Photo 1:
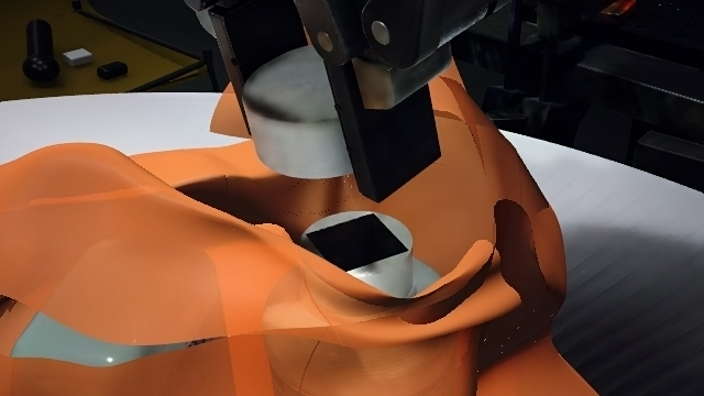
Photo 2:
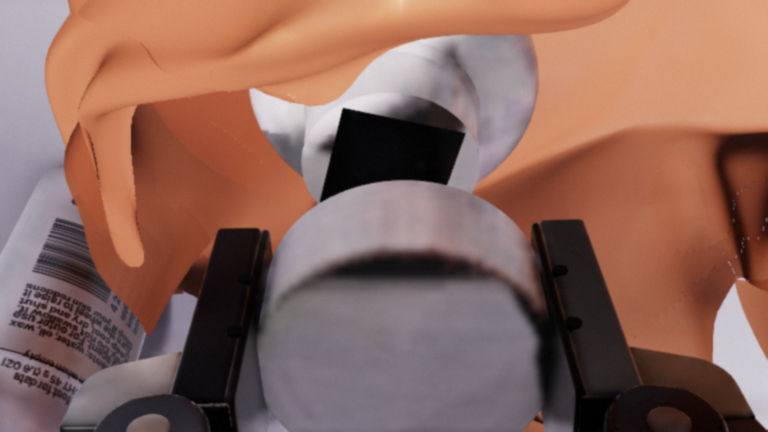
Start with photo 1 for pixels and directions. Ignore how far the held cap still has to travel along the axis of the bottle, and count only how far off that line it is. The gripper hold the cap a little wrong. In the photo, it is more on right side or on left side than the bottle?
Left side
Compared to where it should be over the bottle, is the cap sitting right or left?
left
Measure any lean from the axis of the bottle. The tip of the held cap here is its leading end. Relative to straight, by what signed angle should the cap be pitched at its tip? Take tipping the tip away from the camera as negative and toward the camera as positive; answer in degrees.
+3.8°
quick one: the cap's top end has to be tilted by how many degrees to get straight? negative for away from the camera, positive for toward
-3.8°
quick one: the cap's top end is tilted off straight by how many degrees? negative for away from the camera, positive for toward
+3.8°
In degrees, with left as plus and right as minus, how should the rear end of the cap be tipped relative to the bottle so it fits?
-6.1°
